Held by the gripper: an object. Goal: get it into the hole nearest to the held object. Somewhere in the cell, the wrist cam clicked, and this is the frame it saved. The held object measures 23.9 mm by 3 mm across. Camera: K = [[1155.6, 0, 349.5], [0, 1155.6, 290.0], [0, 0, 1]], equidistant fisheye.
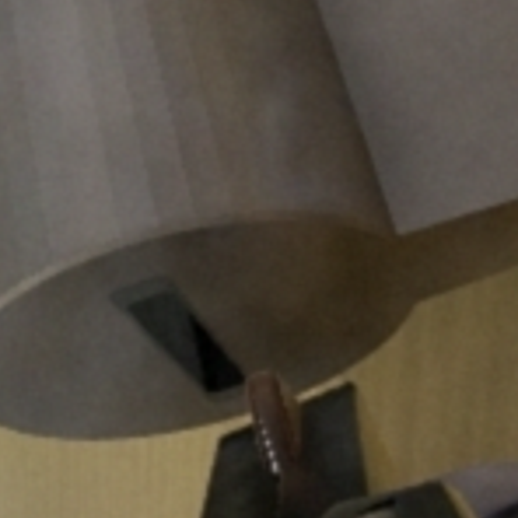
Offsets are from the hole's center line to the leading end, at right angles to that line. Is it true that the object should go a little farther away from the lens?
No

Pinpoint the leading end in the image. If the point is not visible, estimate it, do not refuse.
(283, 401)

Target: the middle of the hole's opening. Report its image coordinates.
(192, 347)

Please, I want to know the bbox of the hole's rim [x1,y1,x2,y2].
[122, 289, 249, 394]

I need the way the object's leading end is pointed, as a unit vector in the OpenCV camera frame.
[-0.28, -0.87, 0.42]

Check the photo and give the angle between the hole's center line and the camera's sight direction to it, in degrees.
67

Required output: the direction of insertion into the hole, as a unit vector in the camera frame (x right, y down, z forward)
[-0.27, -0.87, 0.41]

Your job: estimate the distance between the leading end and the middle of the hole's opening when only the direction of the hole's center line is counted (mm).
6

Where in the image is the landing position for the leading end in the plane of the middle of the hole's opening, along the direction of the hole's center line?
(266, 341)
